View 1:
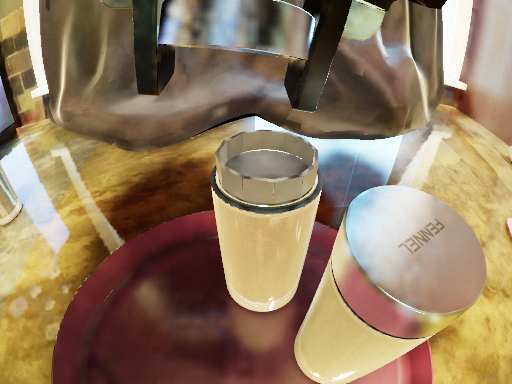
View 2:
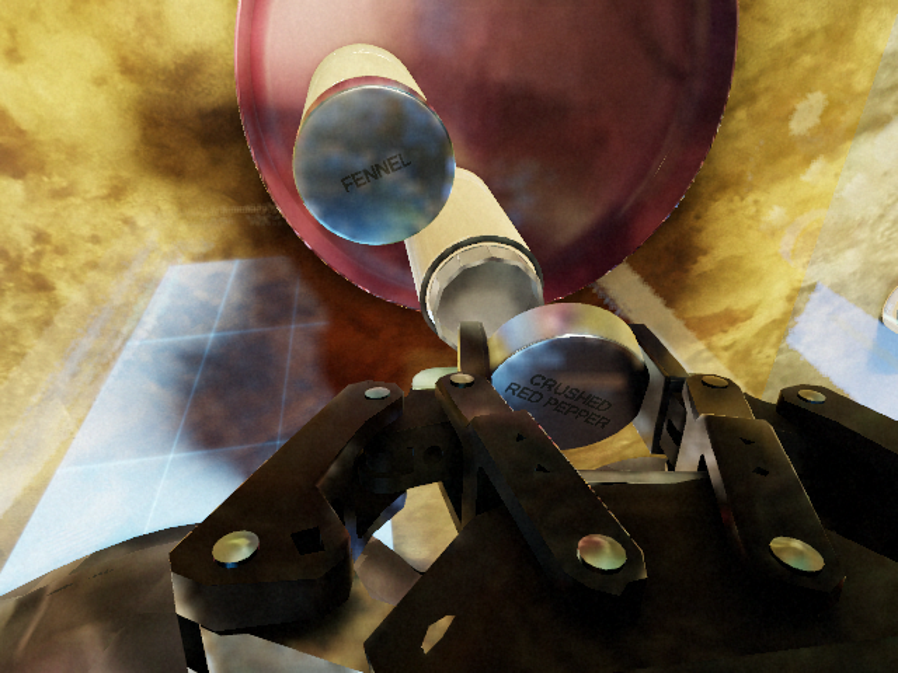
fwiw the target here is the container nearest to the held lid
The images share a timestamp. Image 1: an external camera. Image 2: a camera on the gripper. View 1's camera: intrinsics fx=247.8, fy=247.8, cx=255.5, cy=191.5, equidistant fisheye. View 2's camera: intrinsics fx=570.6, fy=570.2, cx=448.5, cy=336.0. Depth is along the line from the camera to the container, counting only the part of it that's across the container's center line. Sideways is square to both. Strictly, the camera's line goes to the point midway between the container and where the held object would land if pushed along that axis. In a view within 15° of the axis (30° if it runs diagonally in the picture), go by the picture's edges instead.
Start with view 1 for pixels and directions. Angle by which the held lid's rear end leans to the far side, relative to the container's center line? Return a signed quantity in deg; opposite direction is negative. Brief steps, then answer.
If it were straight, the held lid would be seen about 84° from end-on
It's seen about 91° from end-on
Its rear end leans 91 - 84 = 7° to the far side, so its leading end points to the near side
=> 7
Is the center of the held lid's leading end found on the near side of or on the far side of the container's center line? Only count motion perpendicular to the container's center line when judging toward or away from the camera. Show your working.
View 1: leading end at [233, 49], container at [267, 150]
View 2: leading end at [557, 365], container at [488, 309]
Let g be the gap along the axis, d the offset away from view 1's camera, and s the offset to the right in view 1
s ≈ -11.1 mm
In view 1 it looks 29.8 mm out along the axis: 0.87 g + 0.49 d + 0.03 s = 29.8
In view 2 it looks 21.7 mm out along the axis: 0.54 g + 0.75 d - 0.37 s = 21.7
Solving: g = 36.0 mm, d = -2.5 mm
=> near side
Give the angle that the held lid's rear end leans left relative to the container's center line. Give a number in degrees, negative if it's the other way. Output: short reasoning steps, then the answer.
Leading end at [233, 49]
10 mm back along its center line: [237, 17]
If it were straight, that would be at [232, 16]
The difference has a component of 5.0 px right
At about 3.54 px/mm, that's 5.0 / 3.54 = 1.4 mm
Its rear end leans asin(1.4 / 10) = 8° that way, so its leading end points left
=> -8
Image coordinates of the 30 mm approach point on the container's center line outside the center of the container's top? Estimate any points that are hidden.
[270, 67]
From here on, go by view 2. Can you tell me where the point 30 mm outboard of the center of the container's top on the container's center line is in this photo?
[511, 362]
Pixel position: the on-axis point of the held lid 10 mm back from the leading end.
[563, 391]
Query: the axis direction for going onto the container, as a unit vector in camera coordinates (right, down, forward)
[-0.16, -0.54, 0.83]
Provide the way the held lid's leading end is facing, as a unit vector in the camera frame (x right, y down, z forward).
[-0.01, -0.65, 0.76]
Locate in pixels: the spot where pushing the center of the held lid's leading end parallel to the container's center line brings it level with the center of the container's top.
[522, 301]
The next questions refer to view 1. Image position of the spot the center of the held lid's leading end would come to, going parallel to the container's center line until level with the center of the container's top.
[236, 154]
